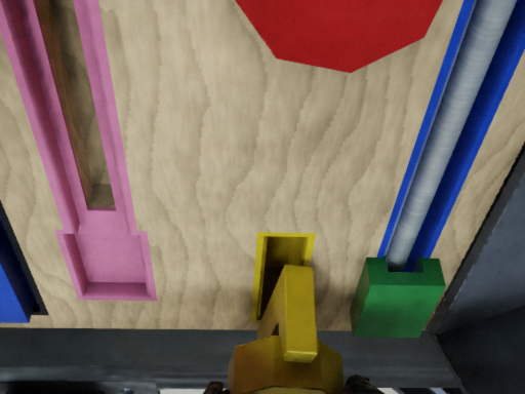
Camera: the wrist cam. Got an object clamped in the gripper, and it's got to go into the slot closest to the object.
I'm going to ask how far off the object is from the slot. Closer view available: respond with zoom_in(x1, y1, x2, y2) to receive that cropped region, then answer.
zoom_in(170, 164, 400, 394)
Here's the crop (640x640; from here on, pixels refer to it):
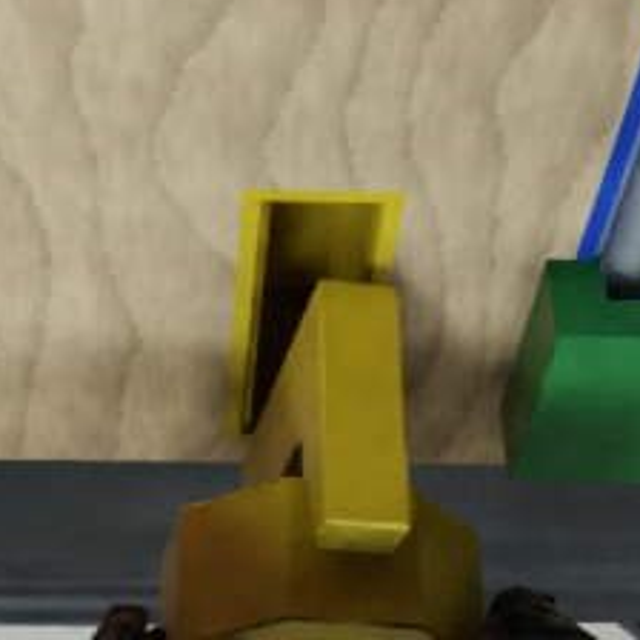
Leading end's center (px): [313, 379]
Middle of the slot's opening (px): [305, 329]
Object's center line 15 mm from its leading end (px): [317, 532]
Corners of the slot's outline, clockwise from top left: [265, 203], [380, 205], [339, 432], [243, 431]
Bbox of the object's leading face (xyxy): [241, 277, 398, 465]
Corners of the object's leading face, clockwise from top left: [318, 277], [398, 285], [309, 465], [241, 459]
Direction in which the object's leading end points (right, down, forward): [0.00, -0.80, 0.60]
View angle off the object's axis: 62°
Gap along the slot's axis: 2 mm
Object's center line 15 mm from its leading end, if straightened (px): [319, 529]
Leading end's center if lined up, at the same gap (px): [306, 346]
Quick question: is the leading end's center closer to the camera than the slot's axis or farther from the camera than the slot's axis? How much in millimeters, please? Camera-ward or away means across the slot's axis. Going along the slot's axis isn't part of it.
6 mm farther
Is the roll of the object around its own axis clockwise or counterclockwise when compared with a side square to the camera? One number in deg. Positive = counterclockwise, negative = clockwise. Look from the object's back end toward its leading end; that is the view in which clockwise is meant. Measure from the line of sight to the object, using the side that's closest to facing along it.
-13
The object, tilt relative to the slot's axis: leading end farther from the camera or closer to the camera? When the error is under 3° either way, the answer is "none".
none
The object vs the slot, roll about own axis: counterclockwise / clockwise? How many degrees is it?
8° clockwise
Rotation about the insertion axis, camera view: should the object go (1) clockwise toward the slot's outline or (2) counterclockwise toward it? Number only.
2
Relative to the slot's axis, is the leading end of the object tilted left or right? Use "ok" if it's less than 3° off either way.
ok
